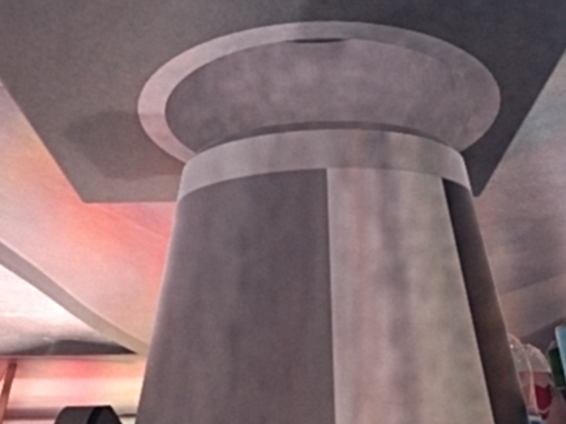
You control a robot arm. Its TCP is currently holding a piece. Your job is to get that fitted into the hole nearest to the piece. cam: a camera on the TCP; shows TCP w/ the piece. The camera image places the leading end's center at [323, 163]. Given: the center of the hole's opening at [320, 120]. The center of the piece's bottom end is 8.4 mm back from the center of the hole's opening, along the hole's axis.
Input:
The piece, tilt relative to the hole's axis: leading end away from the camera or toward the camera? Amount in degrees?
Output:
toward, 7°
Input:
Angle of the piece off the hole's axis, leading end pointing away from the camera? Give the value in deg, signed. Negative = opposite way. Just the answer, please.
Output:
-7
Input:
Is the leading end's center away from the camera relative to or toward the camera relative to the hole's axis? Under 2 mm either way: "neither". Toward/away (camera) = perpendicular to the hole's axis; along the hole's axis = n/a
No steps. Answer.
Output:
neither
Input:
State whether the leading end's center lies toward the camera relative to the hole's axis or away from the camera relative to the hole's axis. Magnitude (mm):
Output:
away, 0.7 mm
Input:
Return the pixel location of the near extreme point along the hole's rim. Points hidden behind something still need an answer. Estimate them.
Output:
[317, 38]
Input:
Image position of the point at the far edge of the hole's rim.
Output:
[321, 177]
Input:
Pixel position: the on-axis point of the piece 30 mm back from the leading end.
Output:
[329, 353]
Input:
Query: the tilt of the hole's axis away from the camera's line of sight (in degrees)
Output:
65°
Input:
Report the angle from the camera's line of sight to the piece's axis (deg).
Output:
75°
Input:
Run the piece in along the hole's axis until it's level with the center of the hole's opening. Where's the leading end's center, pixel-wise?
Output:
[322, 121]
